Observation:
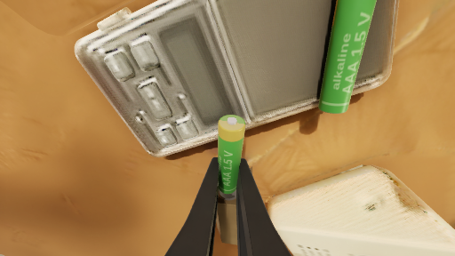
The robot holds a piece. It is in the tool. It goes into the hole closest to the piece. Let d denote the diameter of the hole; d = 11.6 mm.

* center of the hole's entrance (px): (229,189)
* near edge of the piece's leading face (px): (228,194)
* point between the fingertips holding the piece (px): (228,163)
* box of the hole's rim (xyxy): [218, 182, 239, 198]
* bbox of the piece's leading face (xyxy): [217, 177, 237, 194]
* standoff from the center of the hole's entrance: 7.6 mm
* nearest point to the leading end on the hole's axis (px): (228,180)
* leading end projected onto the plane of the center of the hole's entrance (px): (228,195)
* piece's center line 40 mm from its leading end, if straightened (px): (221,118)

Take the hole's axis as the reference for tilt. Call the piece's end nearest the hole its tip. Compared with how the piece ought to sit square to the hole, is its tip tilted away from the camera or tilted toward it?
Away from the camera

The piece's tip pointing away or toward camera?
away

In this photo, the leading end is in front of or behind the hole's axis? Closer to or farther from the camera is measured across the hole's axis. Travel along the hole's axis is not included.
in front

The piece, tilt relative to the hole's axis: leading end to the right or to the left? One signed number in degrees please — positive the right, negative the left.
-5.1

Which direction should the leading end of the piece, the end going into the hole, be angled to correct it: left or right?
right
